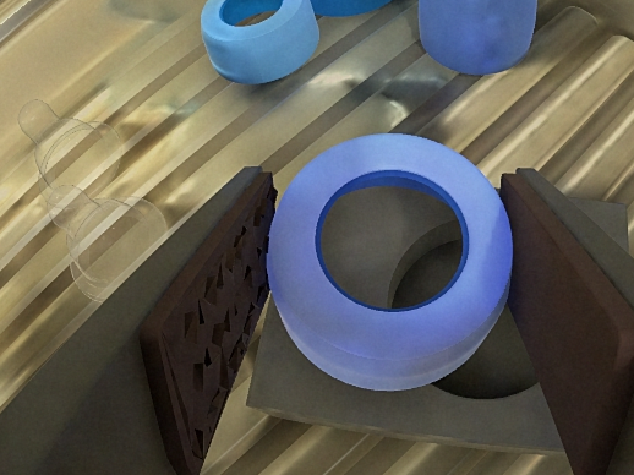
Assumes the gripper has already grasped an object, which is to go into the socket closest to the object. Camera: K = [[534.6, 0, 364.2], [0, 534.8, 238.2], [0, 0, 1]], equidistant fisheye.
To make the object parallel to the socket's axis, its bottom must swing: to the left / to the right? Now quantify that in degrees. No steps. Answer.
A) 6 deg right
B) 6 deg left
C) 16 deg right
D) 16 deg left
A
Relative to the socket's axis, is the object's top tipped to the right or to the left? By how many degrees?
6 deg right
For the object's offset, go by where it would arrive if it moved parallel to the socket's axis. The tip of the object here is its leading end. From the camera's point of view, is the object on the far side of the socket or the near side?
The near side
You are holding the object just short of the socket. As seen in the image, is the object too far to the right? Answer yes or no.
No
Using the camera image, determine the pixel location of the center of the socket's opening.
[483, 303]
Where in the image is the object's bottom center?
[388, 277]
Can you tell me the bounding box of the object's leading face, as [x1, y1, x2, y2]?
[276, 178, 499, 390]
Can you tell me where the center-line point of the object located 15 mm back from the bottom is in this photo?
[390, 249]
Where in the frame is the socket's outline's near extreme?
[475, 399]
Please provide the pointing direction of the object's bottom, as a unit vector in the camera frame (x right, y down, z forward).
[0.01, 0.38, 0.93]
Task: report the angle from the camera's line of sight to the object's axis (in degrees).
18
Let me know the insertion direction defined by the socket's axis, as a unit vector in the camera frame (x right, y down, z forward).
[0.10, 0.41, 0.91]
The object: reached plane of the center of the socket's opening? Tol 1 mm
no
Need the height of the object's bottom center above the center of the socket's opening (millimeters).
21.4
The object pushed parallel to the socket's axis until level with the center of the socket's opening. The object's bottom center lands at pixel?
[393, 309]
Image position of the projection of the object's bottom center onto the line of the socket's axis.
[494, 270]
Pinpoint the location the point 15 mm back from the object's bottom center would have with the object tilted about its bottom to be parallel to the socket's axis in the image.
[382, 247]
